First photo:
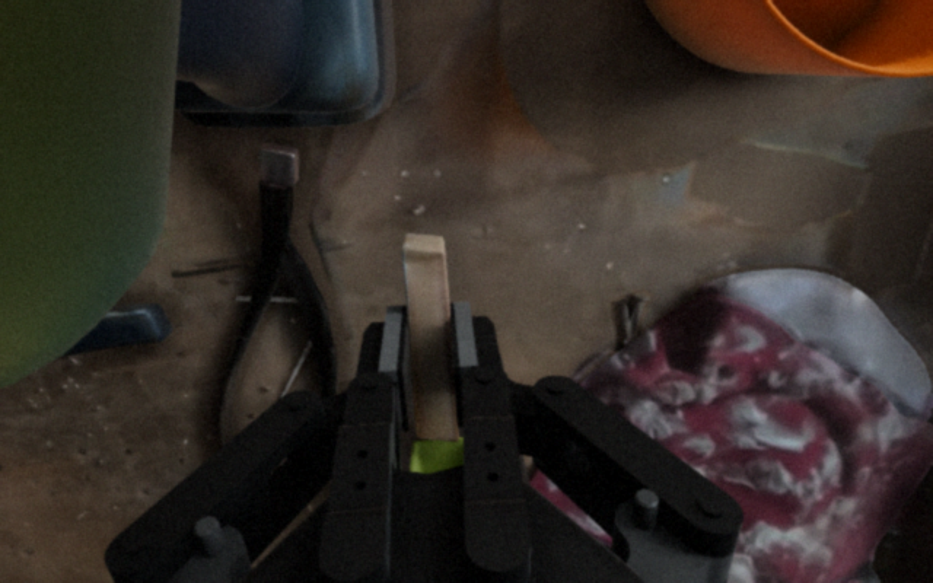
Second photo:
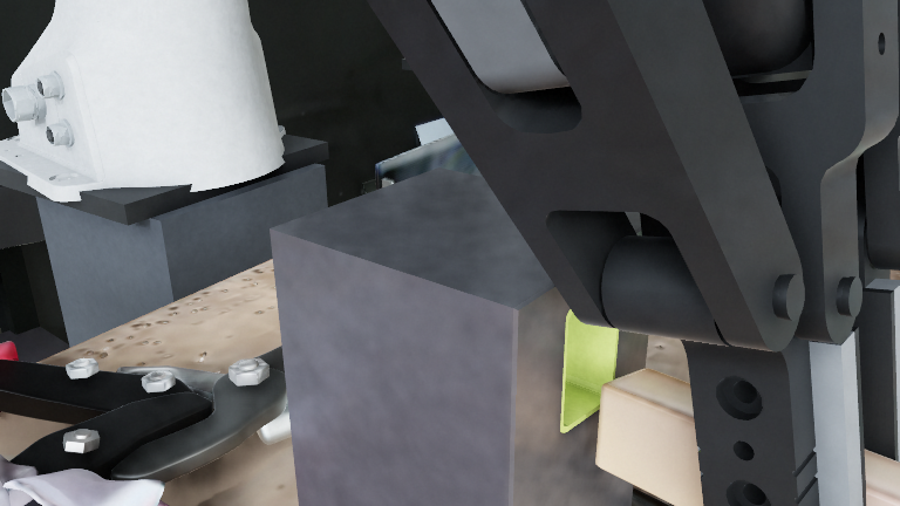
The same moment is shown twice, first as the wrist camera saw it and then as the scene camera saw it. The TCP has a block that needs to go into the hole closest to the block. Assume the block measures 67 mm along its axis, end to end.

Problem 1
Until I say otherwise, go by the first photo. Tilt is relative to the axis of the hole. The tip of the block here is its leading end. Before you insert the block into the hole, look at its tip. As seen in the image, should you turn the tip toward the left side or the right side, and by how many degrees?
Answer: The right side, 6 degrees
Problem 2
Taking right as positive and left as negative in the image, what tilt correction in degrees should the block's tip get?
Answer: 6°
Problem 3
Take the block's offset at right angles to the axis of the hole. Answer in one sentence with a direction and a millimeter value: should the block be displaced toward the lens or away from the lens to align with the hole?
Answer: It should be displaced 10.6 mm toward the lens.
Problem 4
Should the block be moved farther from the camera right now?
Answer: No
